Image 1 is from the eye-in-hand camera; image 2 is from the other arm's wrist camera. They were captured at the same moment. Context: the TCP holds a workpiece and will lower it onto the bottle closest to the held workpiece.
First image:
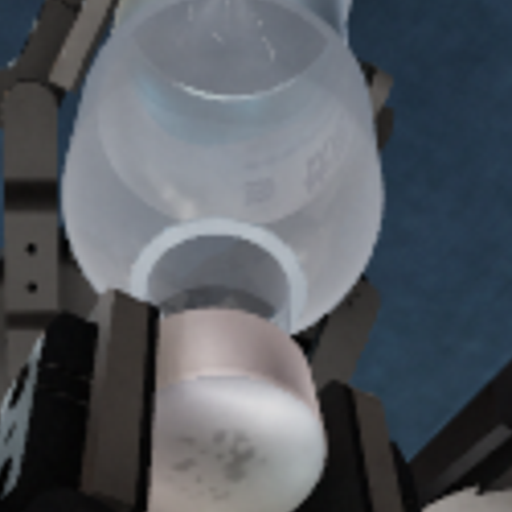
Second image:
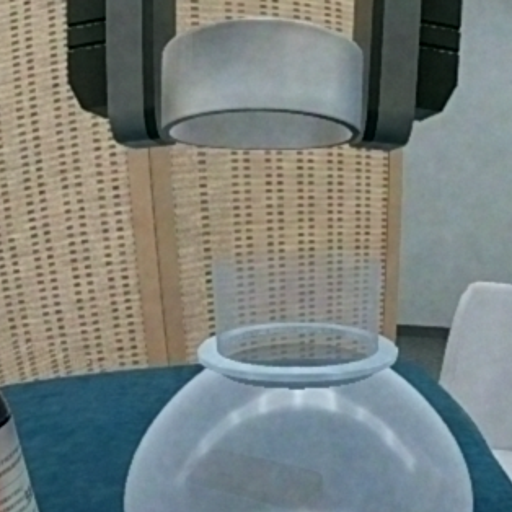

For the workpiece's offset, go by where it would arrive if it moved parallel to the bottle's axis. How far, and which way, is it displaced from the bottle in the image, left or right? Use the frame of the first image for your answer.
1 mm left

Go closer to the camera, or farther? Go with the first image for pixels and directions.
Farther.

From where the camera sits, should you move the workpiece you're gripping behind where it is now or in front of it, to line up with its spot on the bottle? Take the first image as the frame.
Behind

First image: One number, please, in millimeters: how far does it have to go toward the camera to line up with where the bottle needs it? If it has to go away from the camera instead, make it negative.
-9 mm

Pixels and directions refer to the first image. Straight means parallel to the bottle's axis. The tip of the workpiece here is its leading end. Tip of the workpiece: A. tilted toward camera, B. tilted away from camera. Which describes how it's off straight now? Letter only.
B

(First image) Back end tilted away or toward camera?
toward

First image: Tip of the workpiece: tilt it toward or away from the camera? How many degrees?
Toward, 6°

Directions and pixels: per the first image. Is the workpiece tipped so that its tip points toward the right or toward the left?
Its tip points toward the left.
